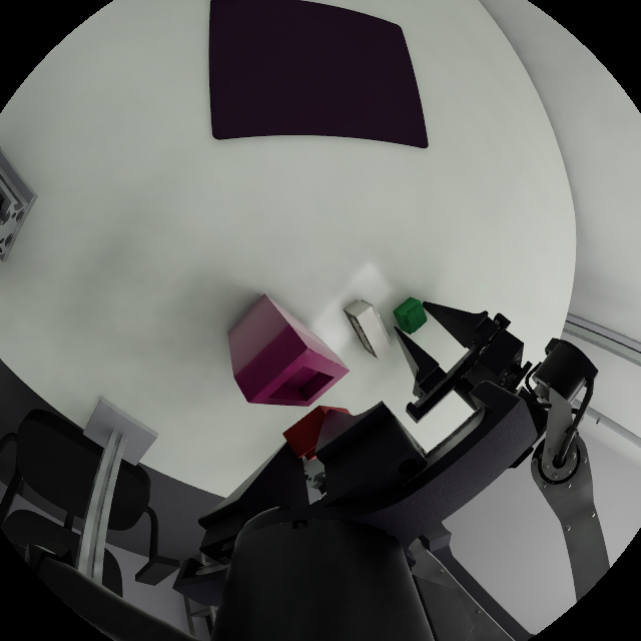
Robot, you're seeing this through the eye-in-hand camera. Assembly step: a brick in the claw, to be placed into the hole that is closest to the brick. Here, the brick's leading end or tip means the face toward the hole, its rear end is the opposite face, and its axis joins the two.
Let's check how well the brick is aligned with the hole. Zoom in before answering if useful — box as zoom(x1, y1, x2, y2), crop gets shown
zoom(200, 300, 380, 480)
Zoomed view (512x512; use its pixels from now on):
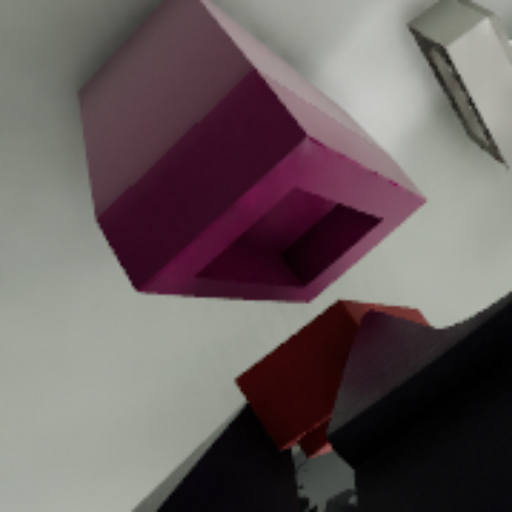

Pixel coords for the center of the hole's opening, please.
(300, 245)

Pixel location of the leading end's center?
(337, 341)

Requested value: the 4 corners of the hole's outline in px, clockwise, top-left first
(193, 277), (294, 186), (383, 219), (304, 287)

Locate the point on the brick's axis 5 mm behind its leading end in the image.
(348, 356)

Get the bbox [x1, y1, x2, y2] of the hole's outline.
[193, 186, 383, 287]

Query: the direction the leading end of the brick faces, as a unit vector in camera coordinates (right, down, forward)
[-0.55, -0.67, 0.49]

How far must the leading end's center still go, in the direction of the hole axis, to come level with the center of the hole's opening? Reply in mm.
28 mm

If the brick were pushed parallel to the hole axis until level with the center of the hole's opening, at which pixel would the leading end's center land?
(277, 258)

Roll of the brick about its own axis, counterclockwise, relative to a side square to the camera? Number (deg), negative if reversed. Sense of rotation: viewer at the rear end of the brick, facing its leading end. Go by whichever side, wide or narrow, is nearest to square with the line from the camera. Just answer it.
18

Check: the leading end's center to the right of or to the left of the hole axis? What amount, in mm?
7 mm left

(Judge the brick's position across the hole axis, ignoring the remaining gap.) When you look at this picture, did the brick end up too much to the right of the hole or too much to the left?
left

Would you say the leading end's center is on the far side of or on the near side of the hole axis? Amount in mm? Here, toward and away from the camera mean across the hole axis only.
Hard to tell from this view: somewhere between 9 mm to the near side and 2 mm to the far side. I'd look again from closer, or from another side.

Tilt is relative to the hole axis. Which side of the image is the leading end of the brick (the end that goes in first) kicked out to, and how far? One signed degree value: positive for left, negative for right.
-2°

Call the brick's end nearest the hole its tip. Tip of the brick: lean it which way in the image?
Left
